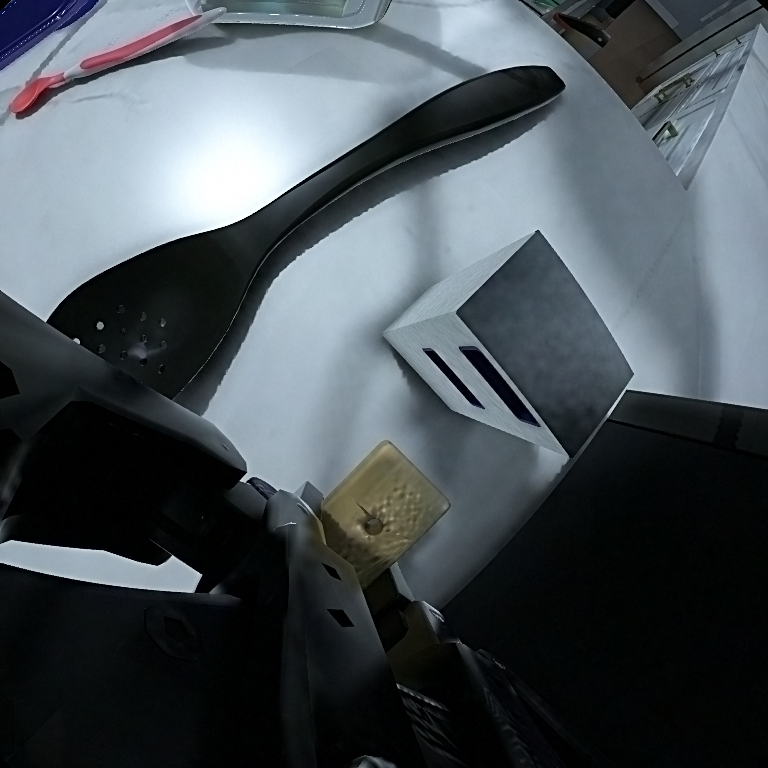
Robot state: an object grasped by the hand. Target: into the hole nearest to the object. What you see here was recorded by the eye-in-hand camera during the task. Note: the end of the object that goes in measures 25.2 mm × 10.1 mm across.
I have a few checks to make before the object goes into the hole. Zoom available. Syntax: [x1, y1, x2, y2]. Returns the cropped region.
[260, 260, 520, 520]
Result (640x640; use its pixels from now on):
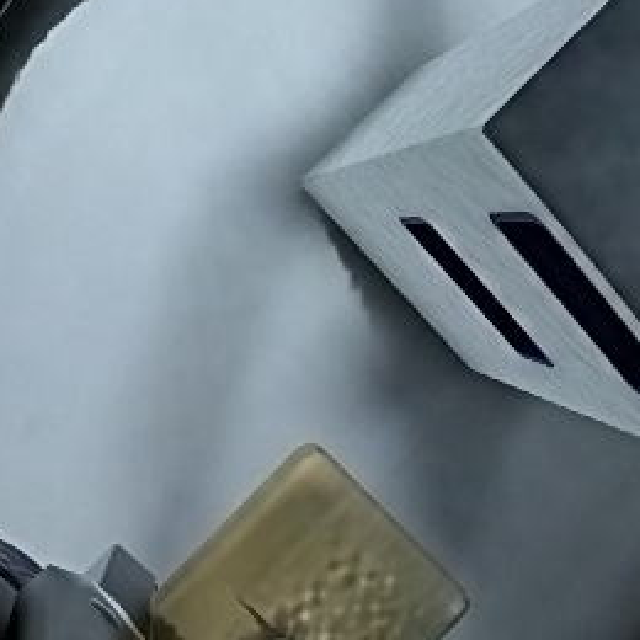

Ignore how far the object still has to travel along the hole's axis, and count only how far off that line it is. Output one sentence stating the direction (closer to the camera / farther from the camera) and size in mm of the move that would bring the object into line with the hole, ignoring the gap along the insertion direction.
Move it 4.9 mm closer to the camera.

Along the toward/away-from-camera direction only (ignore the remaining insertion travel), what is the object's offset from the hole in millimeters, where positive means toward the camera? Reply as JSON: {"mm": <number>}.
{"mm": -4.9}

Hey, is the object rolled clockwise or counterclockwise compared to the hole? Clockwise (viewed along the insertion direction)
Counterclockwise

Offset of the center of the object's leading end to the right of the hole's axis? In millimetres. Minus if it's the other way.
-0.2

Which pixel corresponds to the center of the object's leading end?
(393,517)

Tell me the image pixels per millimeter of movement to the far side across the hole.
2.7

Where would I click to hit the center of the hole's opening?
(591,312)

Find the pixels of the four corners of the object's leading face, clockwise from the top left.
(309,434), (457,578), (480,601), (318,444)

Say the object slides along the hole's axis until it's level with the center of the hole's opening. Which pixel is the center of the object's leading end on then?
(581,320)

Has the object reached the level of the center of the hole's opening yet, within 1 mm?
No
